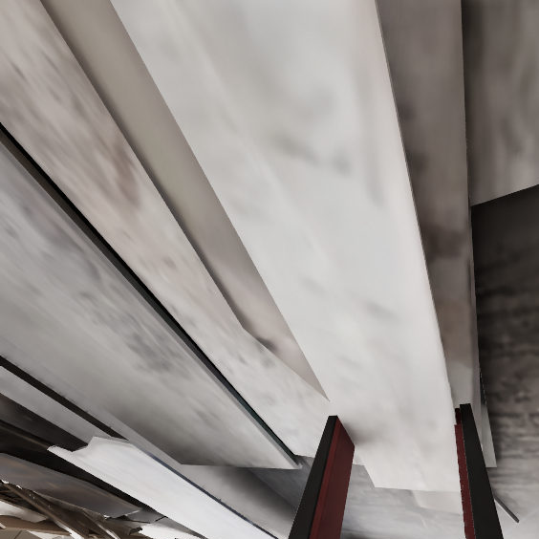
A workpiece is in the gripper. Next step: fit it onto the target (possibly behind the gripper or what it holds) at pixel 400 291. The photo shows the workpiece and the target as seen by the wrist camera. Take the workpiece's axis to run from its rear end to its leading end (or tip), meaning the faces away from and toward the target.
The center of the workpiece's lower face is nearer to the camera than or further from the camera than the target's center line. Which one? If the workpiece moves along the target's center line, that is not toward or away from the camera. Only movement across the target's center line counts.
Further
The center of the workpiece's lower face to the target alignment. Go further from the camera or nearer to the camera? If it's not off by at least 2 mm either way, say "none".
Nearer
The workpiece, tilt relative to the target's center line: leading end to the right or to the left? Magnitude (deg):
Right, 1°
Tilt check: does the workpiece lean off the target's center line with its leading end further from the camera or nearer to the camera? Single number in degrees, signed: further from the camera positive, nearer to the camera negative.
1
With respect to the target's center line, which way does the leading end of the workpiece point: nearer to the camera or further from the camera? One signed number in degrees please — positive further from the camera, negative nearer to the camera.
1
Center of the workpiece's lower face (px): [367, 344]
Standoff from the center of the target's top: 22.2 mm
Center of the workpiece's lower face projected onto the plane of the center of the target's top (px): [378, 306]
